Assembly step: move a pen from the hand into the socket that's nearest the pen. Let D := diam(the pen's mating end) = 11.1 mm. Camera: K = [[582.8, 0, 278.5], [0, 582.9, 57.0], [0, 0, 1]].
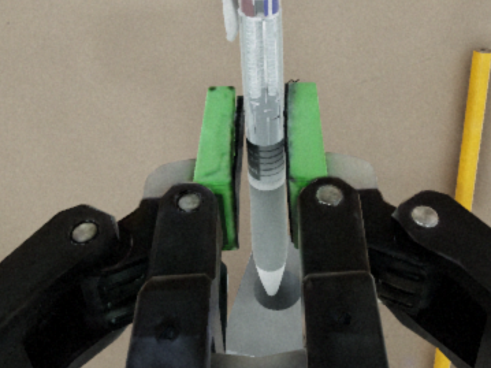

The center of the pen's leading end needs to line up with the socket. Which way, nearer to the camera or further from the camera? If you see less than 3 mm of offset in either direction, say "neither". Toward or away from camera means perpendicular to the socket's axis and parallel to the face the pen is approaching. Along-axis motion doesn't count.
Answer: neither

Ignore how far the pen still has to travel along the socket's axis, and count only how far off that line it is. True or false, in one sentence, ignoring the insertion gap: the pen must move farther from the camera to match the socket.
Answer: True, it must move farther from the camera.

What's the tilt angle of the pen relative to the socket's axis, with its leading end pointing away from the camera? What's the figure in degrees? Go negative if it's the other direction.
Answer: 0

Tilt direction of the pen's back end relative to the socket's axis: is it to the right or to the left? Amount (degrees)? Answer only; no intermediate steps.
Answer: 1 deg left
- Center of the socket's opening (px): [277, 288]
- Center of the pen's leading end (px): [271, 291]
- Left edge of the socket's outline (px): [253, 289]
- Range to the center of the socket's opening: 20.8 cm
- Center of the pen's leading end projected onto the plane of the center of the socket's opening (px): [271, 293]
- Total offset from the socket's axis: 2.6 mm
